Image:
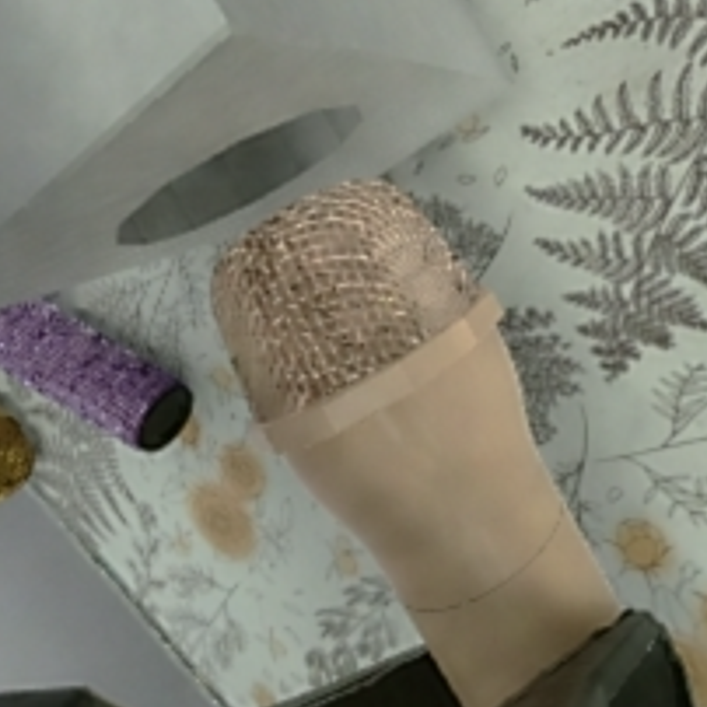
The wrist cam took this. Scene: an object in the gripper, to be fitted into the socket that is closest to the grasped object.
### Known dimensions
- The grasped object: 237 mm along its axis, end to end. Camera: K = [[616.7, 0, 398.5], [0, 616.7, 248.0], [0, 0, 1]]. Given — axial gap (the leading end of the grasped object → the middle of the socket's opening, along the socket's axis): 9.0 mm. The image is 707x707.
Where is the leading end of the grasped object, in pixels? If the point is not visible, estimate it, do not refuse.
(286,206)
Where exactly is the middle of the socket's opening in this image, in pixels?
(246,179)
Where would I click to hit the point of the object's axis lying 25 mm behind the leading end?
(353,322)
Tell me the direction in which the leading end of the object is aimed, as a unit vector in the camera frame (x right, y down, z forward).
[-0.50, -0.87, -0.01]
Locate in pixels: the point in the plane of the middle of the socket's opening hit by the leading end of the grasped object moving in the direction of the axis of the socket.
(262,164)
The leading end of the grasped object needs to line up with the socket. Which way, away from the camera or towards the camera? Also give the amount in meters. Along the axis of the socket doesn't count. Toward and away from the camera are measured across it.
Unclear from this view: somewhere between 0.0010 m towards and 0.0120 m away. I'd look again from closer, or from another side.
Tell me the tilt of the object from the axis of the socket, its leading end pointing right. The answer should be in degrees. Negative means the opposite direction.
0
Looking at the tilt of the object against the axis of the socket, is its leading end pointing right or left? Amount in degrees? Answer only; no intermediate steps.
0°
